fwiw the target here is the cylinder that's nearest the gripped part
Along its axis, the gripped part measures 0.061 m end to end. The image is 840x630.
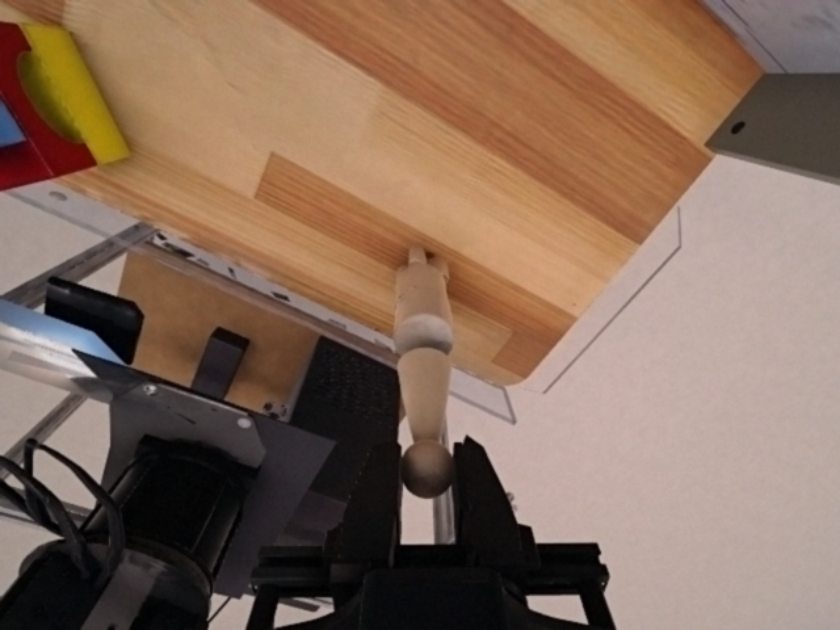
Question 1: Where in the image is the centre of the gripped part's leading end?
(424, 366)
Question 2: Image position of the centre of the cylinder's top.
(424, 341)
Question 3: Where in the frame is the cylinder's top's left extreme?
(393, 342)
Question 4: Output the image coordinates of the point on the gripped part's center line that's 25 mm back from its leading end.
(425, 411)
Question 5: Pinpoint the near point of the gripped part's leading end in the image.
(423, 347)
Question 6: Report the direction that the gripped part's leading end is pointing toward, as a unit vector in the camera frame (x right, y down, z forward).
[-0.01, -0.64, 0.77]
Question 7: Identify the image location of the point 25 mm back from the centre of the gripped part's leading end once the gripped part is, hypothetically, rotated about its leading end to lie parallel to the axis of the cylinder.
(425, 404)
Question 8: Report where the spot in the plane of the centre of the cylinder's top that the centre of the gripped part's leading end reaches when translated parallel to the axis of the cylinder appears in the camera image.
(424, 354)
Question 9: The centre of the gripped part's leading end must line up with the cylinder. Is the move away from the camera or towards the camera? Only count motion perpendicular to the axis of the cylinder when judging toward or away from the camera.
Towards
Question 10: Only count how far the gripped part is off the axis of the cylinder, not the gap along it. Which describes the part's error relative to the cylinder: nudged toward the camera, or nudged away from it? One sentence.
It's nudged away from the camera.
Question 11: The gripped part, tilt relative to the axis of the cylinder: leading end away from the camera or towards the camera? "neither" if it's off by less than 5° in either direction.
Towards
